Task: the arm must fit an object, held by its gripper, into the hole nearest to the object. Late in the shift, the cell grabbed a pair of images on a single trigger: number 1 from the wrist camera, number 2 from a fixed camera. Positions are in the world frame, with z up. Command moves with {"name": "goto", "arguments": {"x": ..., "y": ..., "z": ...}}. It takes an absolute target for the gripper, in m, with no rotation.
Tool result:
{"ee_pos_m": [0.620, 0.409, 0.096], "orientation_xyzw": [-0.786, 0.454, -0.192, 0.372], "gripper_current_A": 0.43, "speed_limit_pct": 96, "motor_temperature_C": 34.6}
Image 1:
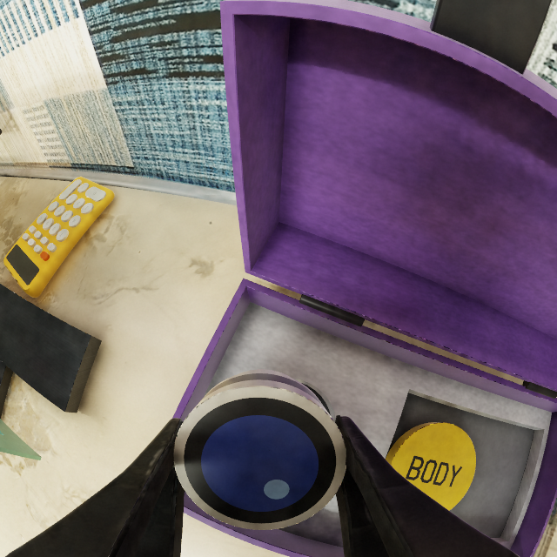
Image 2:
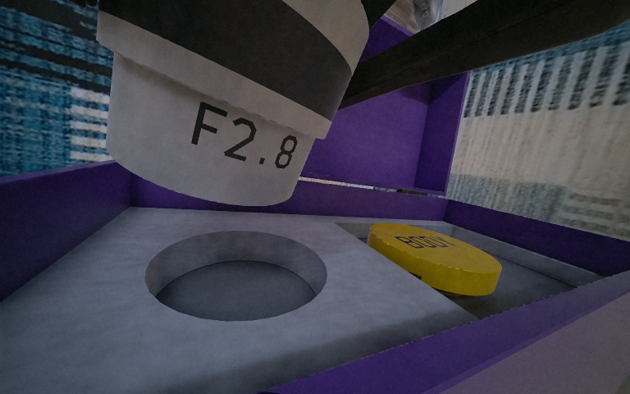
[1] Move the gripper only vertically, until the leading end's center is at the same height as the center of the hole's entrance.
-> {"name": "goto", "arguments": {"x": 0.620, "y": 0.409, "z": 0.064}}

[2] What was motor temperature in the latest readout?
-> 34.6 C

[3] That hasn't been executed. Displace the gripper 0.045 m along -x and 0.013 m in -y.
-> {"name": "goto", "arguments": {"x": 0.575, "y": 0.396, "z": 0.096}}
